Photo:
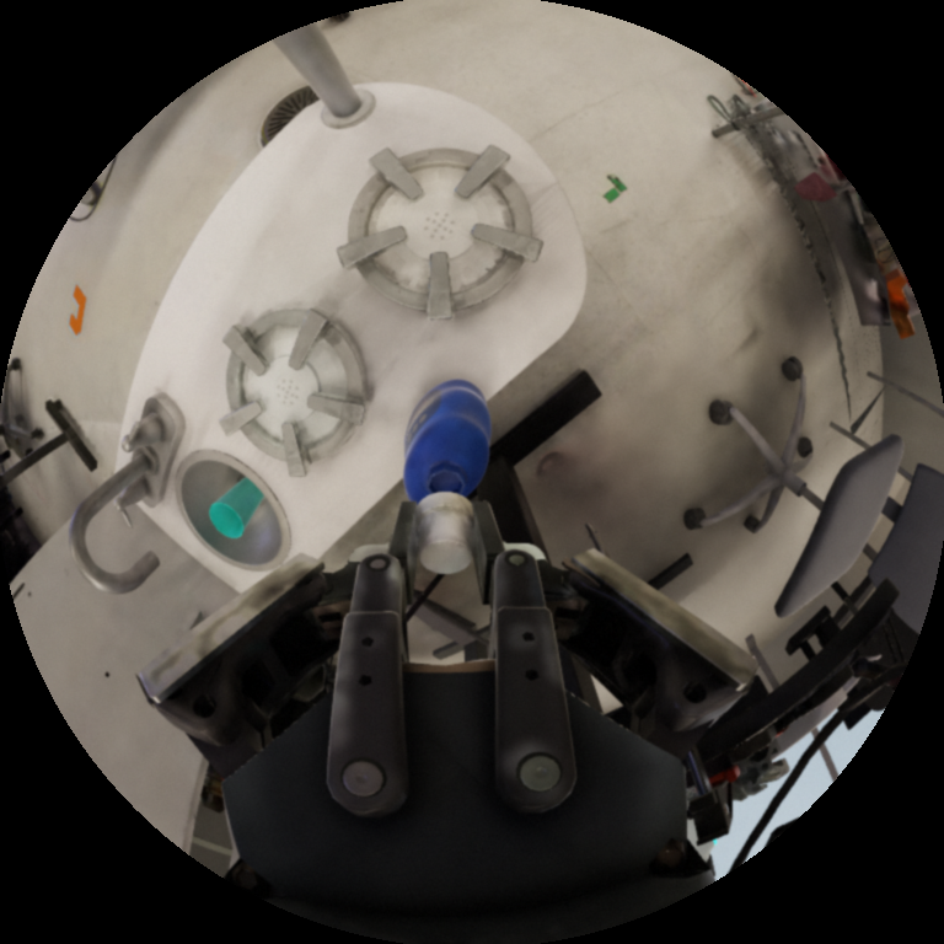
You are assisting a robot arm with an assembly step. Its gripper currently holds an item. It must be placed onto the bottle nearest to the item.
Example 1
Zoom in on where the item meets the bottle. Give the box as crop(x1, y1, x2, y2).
crop(350, 390, 550, 590)
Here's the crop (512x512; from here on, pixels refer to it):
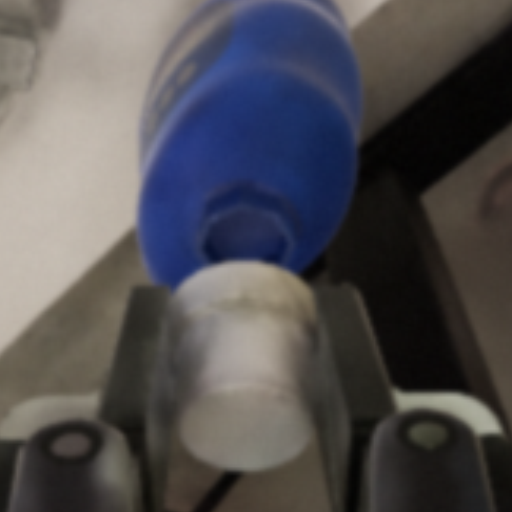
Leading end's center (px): (243, 319)
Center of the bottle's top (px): (245, 247)
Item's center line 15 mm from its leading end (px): (244, 389)
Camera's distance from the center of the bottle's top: 16.4 cm
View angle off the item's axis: 42.7°
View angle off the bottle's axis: 30.9°
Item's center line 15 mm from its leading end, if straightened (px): (243, 380)
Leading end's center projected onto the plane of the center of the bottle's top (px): (245, 221)
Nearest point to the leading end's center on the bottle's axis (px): (243, 348)

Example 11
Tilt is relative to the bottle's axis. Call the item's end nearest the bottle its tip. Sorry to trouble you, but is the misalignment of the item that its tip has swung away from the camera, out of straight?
No

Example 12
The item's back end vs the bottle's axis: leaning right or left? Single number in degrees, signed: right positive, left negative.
+1.0

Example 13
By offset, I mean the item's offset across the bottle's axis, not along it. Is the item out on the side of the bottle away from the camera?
No

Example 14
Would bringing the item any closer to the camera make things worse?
Yes
